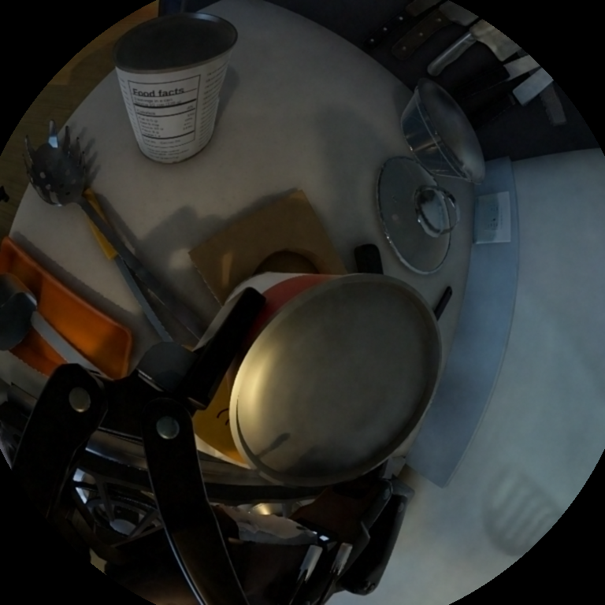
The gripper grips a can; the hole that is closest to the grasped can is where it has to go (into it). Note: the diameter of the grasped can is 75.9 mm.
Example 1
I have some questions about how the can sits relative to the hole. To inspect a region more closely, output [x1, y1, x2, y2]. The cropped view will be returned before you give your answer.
[110, 110, 460, 460]
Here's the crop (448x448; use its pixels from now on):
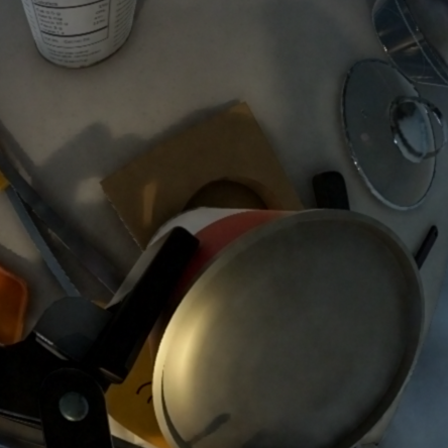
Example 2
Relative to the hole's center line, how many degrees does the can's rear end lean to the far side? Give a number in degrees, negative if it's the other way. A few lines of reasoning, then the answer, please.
Leading end at (208, 274)
50 mm back along its center line: (237, 300)
If it were straight, that would be at (245, 294)
The difference has a component of 6.1 px to the near side
At about 2.17 px/mm, that's 6.1 / 2.17 = 2.8 mm
Its rear end leans asin(2.8 / 50) = 3° that way, so its leading end points to the far side
So: -3
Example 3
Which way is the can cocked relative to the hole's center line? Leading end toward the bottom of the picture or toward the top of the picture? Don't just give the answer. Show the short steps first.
Leading end at (208, 274)
50 mm back along its center line: (237, 300)
If it were straight, that would be at (245, 294)
The difference has a component of 8.0 px toward the bottom of the picture
At about 2.41 px/mm, that's 8.0 / 2.41 = 3.3 mm
Its rear end leans asin(3.3 / 50) = 4° that way, so its leading end points toward the top of the picture
So: Up
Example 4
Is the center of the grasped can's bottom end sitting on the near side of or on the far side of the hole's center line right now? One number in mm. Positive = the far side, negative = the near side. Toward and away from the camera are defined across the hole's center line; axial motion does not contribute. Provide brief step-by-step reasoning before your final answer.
Leading end at (208, 274), hole at (237, 237)
Gap along the axis ≈ 11.6 mm
Pushed straight in, it lands at (203, 270)
Its miss has a component of 23.0 px to the near side
Scale that way ≈ 1.53 px/mm
Offset = 23.0 / 1.53 = 15.0 mm
So: -15.0
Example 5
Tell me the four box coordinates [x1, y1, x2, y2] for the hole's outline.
[176, 175, 289, 297]
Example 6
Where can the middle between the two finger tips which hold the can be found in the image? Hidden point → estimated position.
(283, 301)
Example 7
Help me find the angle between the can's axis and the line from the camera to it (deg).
18
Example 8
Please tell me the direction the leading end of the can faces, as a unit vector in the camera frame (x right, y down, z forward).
[-0.35, -0.13, 0.93]
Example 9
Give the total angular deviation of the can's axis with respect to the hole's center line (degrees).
5
